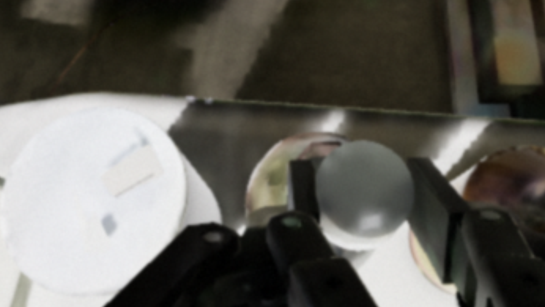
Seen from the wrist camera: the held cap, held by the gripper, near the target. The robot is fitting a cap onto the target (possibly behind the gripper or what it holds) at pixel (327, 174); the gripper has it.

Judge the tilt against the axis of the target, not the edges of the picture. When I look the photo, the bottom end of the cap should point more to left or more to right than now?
right

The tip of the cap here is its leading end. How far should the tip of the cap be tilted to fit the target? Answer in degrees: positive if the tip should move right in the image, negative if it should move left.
+3°

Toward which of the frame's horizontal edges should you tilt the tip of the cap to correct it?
Toward the top edge

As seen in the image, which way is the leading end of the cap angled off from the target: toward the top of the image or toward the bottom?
bottom

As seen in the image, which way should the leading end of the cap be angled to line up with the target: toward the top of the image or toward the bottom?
top

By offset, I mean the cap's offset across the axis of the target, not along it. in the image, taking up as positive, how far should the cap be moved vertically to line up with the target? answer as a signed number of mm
+10.9 mm

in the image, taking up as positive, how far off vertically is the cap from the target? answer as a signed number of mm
-10.9 mm

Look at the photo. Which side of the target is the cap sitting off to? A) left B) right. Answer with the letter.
B

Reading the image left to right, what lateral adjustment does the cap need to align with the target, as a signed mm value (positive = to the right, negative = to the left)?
-8.3 mm
